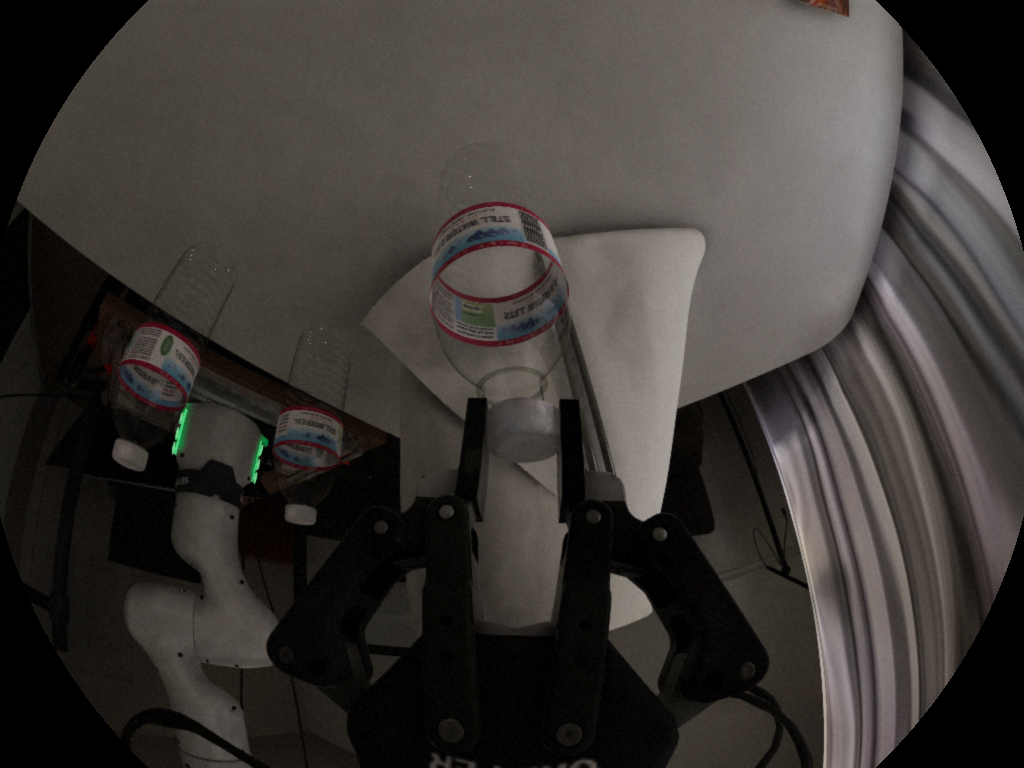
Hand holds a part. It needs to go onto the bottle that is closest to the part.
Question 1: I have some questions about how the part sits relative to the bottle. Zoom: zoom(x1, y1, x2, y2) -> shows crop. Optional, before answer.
zoom(460, 360, 610, 510)
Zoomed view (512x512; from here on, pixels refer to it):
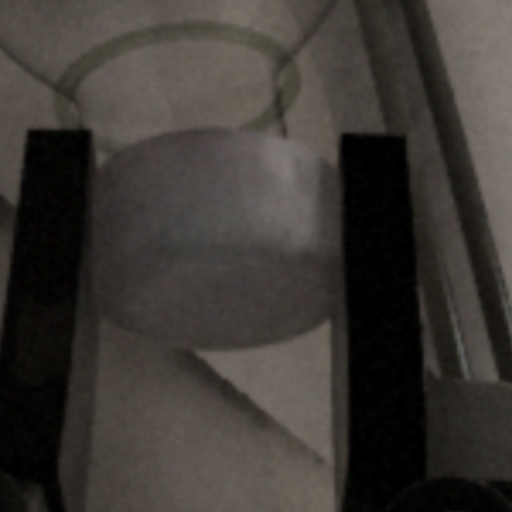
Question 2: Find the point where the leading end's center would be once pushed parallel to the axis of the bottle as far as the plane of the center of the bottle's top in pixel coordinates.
(213, 180)
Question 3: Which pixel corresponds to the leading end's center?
(217, 201)
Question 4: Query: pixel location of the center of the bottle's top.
(189, 180)
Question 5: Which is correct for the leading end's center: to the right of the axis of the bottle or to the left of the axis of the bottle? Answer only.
right
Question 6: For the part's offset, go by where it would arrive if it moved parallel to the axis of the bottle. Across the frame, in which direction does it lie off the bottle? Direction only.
right
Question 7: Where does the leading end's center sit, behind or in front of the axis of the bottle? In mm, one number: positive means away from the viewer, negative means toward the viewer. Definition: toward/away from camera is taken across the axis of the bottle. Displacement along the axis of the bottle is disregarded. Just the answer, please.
+1
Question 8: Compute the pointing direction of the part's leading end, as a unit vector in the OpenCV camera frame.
[0.03, -0.80, 0.61]
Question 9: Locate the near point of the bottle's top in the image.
(180, 128)
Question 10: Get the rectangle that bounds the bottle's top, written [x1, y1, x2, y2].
[85, 126, 291, 226]
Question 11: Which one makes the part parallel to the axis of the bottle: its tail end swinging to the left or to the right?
right
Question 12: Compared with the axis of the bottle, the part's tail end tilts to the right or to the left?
left
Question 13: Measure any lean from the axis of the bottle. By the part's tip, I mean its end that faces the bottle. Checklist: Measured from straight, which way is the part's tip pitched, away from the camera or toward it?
The tip is pitched 6° away from the camera.
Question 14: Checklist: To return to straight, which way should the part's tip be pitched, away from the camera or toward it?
The tip should be pitched 6° toward the camera.
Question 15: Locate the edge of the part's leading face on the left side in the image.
(85, 204)
